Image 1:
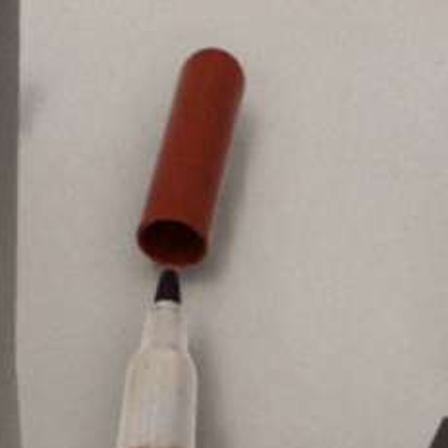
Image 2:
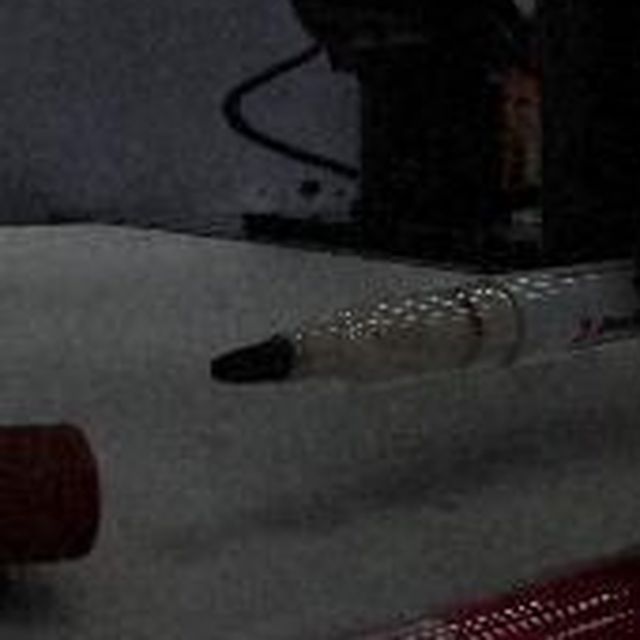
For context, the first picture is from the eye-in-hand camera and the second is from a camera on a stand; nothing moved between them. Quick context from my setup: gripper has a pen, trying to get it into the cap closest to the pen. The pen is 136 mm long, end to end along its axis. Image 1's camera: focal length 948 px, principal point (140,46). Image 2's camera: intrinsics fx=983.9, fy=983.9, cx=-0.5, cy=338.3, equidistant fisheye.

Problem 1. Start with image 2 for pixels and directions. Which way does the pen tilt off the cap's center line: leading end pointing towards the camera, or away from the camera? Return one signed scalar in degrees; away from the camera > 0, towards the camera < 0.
-6

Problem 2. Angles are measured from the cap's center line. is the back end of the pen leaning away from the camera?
yes

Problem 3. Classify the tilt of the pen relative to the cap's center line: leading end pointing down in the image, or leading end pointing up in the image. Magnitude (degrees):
Down, 5°

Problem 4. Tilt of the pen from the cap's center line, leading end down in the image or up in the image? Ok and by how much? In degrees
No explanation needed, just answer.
Down, 5°

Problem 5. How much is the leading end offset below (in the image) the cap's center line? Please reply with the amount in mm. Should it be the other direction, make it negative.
-8.8

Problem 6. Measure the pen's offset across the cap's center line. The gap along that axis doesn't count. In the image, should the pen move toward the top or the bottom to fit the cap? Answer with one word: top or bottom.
bottom

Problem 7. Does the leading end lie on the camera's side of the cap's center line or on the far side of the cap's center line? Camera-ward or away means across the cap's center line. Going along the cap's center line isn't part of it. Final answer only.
Camera's side

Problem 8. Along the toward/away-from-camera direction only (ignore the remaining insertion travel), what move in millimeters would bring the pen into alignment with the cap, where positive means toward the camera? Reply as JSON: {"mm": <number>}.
{"mm": -1.2}

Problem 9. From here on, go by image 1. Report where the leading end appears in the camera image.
(170,269)

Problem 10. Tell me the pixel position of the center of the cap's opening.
(171,243)

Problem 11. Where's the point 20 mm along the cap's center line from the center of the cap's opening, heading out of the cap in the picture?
(143,355)

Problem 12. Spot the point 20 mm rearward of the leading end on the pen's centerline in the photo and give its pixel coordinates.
(159,399)

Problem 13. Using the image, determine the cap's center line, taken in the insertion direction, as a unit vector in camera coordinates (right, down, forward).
[0.21, -0.57, 0.79]

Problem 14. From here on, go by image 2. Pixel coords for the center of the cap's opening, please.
(75,490)

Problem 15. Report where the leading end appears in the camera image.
(212,371)

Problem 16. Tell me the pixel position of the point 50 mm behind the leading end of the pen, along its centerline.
(556,312)

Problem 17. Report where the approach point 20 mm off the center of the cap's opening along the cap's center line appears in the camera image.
(288,468)

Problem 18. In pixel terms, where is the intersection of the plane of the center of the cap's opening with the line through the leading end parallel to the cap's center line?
(73,379)

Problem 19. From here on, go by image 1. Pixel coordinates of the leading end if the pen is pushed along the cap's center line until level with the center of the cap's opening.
(186,203)

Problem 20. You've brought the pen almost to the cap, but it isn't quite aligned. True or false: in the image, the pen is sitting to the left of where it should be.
False

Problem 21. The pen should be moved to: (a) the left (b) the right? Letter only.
a
